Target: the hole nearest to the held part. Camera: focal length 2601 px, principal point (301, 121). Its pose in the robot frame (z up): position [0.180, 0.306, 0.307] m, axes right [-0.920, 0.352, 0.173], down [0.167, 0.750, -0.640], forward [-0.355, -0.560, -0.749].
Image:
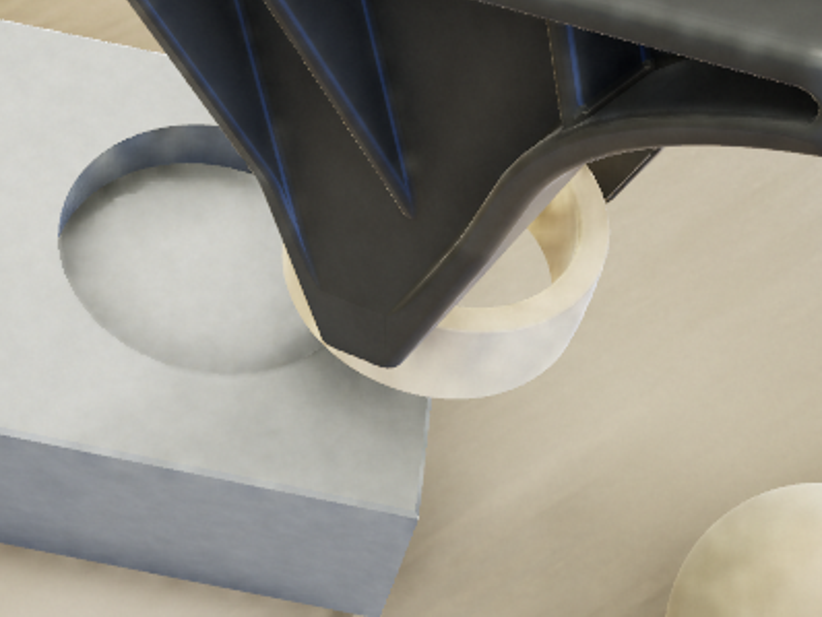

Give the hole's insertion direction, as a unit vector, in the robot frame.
[0.00, 0.00, -1.00]
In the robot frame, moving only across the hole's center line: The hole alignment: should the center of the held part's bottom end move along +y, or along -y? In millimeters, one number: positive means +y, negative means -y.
-20.5
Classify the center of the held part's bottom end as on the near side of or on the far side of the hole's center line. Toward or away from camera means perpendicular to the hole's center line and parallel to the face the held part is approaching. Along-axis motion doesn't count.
near side
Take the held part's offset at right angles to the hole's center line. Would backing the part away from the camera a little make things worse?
No
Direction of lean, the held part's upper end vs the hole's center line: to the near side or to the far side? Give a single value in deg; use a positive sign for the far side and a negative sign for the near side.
1
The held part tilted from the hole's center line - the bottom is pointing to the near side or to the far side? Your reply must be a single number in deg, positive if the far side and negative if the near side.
-1
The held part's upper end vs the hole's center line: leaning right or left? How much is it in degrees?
0 degrees
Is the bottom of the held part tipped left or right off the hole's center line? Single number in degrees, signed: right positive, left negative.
0
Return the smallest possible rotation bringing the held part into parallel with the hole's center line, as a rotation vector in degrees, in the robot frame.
[0, 1, 0]
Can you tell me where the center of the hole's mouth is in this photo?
(213, 244)
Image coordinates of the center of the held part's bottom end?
(431, 273)
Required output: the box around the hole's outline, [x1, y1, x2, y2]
[58, 124, 365, 374]
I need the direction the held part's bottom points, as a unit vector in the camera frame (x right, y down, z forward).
[-0.18, 0.65, 0.74]
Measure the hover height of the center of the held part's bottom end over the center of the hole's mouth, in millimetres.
13.6
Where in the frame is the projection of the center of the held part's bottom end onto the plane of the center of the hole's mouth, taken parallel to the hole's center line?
(410, 332)
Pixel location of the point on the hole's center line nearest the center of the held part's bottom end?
(228, 183)
